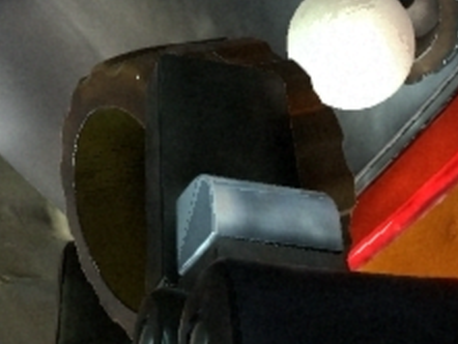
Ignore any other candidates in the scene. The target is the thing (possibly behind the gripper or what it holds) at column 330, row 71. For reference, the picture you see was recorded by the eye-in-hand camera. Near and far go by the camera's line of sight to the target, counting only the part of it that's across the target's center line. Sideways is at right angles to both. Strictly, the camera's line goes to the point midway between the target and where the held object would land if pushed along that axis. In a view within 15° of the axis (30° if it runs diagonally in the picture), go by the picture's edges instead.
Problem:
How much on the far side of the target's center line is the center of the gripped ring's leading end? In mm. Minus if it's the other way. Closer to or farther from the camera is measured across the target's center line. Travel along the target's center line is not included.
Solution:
4.9

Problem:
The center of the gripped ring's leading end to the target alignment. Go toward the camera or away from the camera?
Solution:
toward

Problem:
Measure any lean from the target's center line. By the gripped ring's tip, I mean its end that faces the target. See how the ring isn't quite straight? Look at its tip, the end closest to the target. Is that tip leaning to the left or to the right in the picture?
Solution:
Right

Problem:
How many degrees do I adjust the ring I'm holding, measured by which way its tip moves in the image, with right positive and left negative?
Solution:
-26°

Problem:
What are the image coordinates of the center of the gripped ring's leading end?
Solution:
(248,179)

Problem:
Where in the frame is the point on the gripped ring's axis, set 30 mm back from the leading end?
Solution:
(129,211)

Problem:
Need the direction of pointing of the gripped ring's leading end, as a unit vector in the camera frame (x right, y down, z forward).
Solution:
[0.86, -0.13, 0.50]

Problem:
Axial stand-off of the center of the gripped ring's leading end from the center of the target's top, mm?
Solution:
46.6 mm

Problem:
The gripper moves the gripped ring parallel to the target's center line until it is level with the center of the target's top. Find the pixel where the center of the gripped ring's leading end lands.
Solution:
(324,85)
